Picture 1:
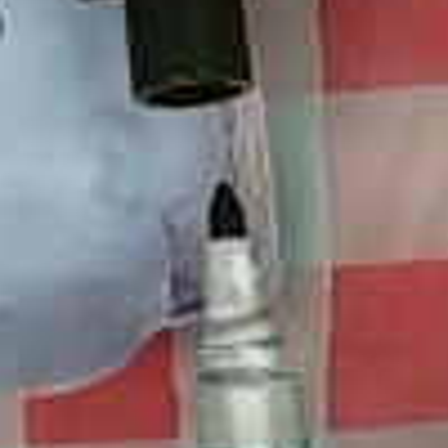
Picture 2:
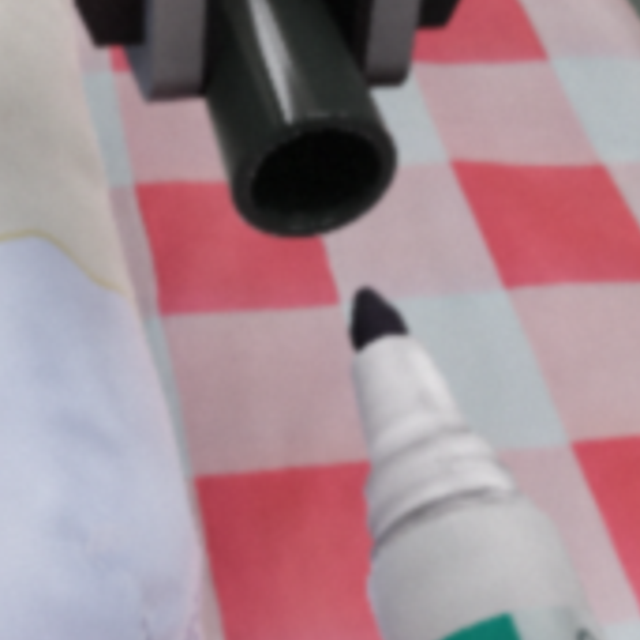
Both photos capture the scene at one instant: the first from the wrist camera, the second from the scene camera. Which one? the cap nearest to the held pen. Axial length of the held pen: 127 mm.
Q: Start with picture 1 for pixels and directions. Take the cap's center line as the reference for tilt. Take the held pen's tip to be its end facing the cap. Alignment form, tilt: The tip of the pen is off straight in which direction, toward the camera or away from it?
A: The tip is off straight by 2° toward the camera.
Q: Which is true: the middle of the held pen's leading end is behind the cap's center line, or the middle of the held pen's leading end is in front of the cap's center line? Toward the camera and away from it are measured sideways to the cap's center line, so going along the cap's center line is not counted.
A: behind
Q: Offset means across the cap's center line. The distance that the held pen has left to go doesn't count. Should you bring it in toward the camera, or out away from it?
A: In toward the camera
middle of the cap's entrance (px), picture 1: [194, 94]
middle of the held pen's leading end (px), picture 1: [222, 183]
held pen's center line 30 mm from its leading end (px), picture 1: [248, 404]
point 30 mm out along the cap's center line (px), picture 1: [220, 325]
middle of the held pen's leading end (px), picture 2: [363, 292]
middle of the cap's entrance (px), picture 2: [316, 179]
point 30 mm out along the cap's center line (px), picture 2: [415, 441]
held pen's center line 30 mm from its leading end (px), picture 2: [474, 593]
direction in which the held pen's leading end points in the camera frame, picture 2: [-0.23, -0.69, 0.68]
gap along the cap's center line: 11.0 mm
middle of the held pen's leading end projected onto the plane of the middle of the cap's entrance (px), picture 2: [330, 205]
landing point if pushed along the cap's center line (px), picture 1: [212, 98]
